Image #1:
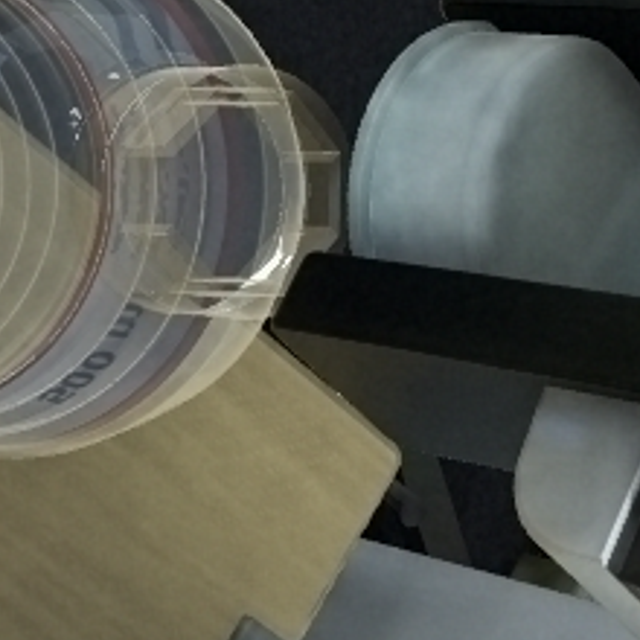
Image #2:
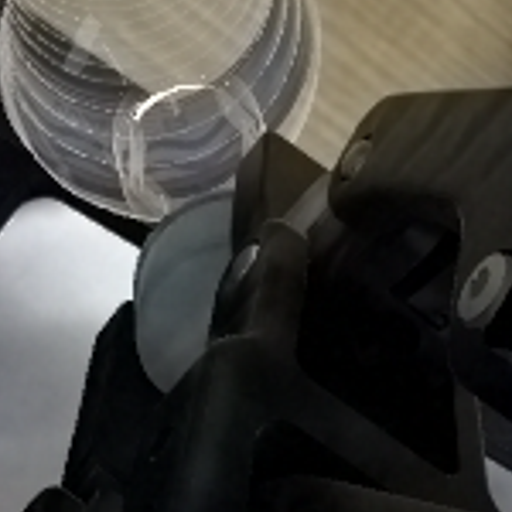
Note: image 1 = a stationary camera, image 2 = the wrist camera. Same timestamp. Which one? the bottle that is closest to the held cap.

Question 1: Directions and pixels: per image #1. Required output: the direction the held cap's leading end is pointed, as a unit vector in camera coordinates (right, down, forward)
[-0.73, -0.06, 0.68]

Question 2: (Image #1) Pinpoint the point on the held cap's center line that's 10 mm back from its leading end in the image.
[558, 202]

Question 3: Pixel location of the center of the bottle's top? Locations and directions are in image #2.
[198, 168]

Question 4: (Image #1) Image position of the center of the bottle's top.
[254, 192]

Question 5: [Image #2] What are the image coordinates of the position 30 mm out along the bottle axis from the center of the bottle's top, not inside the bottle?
[231, 272]

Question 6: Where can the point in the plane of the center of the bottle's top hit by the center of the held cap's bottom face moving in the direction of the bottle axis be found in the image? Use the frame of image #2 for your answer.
[202, 170]

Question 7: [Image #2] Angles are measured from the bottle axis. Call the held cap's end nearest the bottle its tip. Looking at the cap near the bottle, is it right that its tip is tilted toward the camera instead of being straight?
No

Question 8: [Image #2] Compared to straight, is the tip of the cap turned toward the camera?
No

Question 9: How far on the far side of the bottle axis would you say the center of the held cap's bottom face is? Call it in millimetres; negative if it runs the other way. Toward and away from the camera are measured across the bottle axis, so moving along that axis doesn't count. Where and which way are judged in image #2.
0.4

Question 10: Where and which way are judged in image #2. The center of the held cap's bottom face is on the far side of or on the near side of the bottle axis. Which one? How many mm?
far side, 0.4 mm

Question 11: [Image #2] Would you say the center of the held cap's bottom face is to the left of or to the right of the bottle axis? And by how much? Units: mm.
right, 0.4 mm

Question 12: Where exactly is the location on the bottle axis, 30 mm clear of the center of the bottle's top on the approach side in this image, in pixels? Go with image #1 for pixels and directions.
[444, 196]

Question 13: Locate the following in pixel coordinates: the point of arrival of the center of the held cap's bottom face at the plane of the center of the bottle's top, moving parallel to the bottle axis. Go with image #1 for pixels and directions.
[250, 189]

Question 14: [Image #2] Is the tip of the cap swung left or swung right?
It's swung right.

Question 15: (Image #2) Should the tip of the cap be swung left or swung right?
It should be swung left.

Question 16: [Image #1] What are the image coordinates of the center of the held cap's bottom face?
[463, 193]

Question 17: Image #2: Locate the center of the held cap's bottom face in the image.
[239, 286]
